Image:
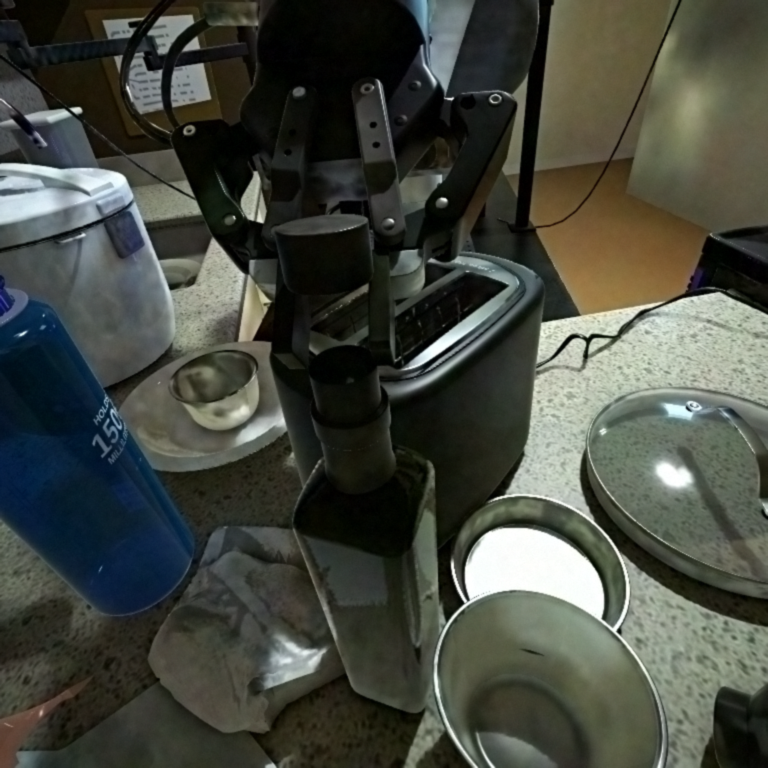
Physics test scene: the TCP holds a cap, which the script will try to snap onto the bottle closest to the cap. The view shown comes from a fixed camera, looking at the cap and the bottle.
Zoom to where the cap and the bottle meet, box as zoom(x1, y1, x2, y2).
zoom(170, 160, 440, 430)
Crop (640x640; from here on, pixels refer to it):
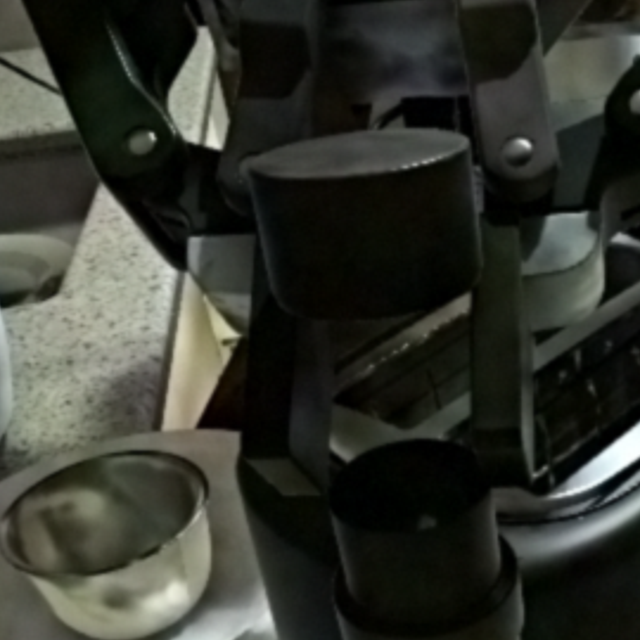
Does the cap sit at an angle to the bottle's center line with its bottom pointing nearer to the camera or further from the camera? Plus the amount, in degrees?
7.4 degrees nearer
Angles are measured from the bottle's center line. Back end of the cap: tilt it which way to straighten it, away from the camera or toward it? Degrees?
Toward the camera, 7.4°
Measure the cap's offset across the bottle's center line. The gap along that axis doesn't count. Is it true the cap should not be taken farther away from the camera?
Yes
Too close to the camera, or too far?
Too far.
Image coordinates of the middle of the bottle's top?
[408, 482]
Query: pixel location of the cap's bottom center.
[379, 287]
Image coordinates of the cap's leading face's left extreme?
[275, 301]
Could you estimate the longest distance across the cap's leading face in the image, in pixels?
208
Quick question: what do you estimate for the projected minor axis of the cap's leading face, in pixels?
63
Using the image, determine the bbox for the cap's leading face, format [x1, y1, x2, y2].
[276, 256, 482, 324]
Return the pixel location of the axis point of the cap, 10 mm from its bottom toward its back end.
[368, 217]
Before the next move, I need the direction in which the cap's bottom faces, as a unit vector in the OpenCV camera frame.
[0.09, 0.85, 0.51]
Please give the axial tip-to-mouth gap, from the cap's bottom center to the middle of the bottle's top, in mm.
26
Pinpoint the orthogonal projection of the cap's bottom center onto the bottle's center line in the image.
[380, 325]
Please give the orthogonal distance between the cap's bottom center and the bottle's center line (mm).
12
